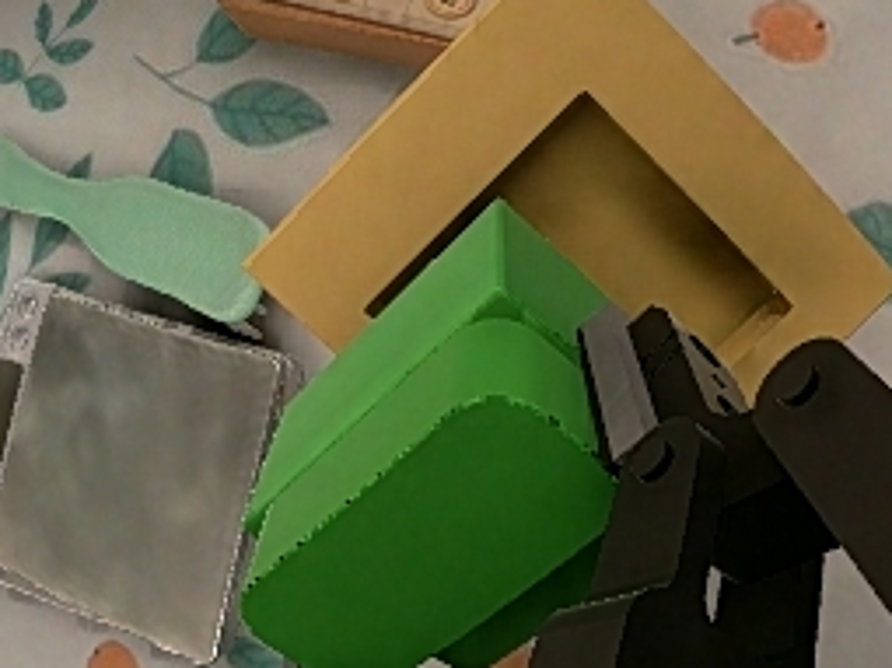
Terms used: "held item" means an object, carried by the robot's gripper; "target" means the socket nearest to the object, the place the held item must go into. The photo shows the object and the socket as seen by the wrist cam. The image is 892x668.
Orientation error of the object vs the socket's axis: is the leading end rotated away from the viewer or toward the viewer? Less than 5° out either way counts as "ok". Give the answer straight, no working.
toward

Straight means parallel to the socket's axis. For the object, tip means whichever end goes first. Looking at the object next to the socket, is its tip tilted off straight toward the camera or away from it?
Its tip is tilted off toward the camera.

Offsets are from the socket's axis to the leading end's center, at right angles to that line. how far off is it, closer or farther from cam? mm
farther, 11.7 mm

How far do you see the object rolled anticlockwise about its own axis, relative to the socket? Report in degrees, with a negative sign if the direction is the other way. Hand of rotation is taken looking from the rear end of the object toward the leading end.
+1
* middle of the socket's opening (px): (582, 310)
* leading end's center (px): (504, 409)
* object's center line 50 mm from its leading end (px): (507, 581)
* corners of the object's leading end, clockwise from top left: (282, 408), (499, 195), (725, 401), (508, 575)
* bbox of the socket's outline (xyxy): [362, 88, 794, 501]
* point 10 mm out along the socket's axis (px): (586, 326)
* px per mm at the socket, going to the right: 4.7
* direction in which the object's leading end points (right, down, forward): [0.00, -0.32, 0.95]
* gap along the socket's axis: 20.1 mm
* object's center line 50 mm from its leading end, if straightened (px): (502, 552)
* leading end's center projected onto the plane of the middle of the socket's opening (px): (504, 369)
